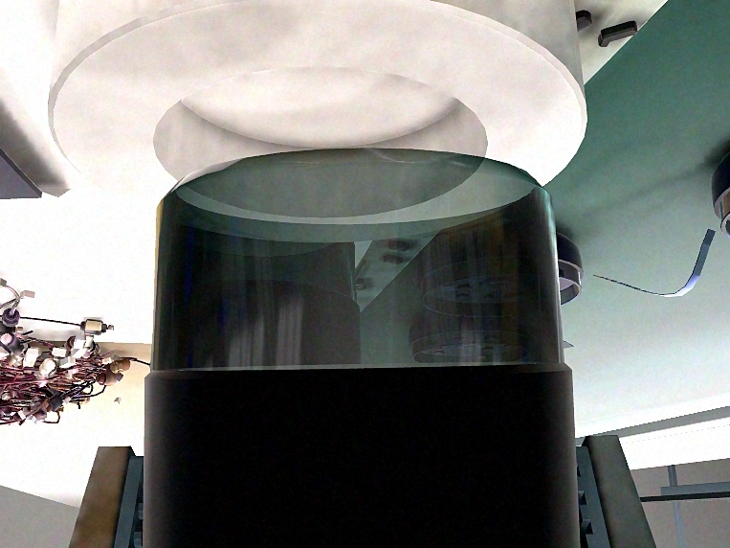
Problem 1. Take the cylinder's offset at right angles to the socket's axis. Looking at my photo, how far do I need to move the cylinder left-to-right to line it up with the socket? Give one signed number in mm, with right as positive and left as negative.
-6 mm

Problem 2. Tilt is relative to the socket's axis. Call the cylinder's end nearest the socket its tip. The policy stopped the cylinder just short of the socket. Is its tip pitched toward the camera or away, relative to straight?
Its tip is pitched toward the camera.

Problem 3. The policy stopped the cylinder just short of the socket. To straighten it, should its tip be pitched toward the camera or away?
Its tip should be pitched away from the camera.

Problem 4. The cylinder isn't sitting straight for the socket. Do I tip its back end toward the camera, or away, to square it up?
Toward

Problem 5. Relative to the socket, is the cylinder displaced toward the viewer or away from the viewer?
Toward the viewer
